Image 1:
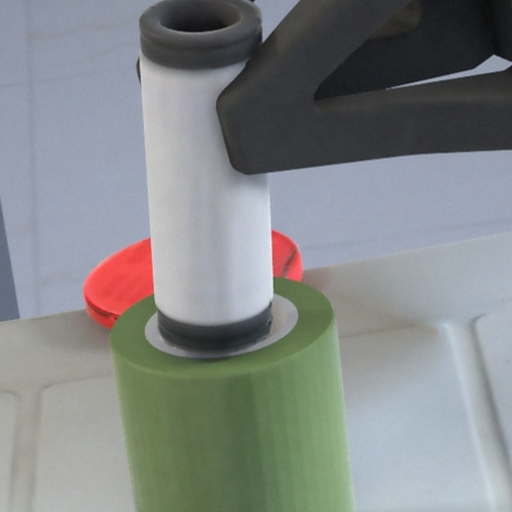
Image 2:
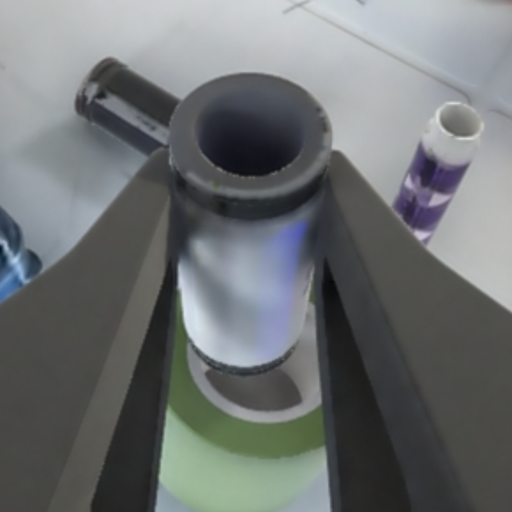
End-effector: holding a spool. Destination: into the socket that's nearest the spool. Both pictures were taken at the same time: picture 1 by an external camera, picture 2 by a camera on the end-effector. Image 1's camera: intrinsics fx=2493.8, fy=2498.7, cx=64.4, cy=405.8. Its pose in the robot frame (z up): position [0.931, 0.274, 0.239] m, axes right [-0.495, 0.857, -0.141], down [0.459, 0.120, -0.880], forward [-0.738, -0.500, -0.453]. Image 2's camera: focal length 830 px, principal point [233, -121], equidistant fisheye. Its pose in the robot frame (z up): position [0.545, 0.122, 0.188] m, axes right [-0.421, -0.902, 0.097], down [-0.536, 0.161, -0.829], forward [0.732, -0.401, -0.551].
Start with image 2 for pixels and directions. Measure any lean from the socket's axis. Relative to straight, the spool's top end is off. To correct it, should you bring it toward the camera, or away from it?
away
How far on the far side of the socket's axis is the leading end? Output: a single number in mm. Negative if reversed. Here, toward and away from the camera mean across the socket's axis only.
3
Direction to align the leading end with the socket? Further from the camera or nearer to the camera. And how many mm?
Nearer, 3 mm
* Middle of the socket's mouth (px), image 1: [221, 322]
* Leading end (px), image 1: [215, 326]
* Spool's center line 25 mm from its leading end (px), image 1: [208, 195]
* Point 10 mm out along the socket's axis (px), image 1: [214, 270]
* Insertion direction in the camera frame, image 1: [0.14, 0.88, 0.45]
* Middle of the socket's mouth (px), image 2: [265, 352]
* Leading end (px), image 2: [243, 327]
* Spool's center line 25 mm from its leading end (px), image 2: [246, 259]
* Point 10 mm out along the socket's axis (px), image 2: [273, 329]
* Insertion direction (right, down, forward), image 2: [-0.10, 0.83, 0.55]
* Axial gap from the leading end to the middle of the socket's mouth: 2 mm
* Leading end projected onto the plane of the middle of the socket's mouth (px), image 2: [242, 331]
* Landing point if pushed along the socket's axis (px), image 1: [216, 337]
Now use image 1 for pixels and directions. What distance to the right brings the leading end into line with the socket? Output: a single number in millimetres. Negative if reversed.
1
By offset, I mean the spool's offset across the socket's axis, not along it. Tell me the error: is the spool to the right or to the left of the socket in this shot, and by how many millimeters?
To the left, 1 millimeter
